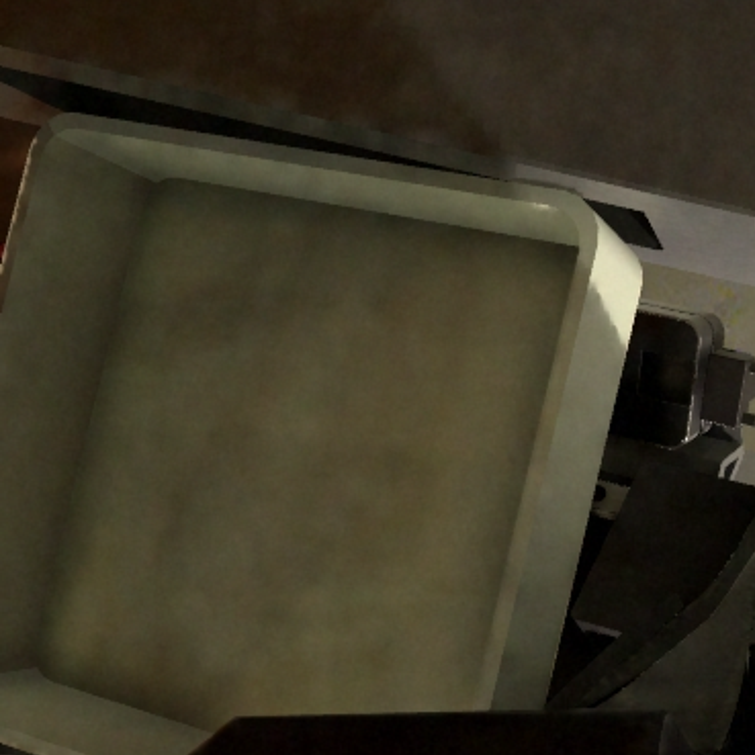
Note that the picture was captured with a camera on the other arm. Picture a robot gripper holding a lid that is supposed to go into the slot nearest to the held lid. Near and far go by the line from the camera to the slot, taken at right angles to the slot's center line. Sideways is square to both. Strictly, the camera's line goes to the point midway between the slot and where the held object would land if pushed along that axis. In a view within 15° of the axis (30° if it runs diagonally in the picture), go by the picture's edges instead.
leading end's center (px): [349, 178]
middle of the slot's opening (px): [340, 162]
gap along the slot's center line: 1.4 mm
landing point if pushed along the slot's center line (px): [351, 168]
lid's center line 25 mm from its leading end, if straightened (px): [314, 365]
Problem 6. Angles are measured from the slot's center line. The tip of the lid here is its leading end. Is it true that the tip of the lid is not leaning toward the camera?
Yes
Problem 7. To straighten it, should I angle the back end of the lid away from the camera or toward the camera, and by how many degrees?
Away from the camera, 3 degrees
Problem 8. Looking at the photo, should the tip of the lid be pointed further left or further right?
It should be pointed further left.
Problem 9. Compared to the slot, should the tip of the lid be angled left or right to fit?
Left.
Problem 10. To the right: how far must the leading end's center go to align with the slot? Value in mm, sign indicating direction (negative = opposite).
-1.3
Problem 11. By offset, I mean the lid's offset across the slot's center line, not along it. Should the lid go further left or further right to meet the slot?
left
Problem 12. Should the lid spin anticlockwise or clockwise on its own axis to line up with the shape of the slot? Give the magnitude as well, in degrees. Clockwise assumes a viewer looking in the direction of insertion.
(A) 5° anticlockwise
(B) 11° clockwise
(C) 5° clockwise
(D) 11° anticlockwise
B
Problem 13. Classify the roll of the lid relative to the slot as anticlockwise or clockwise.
anticlockwise
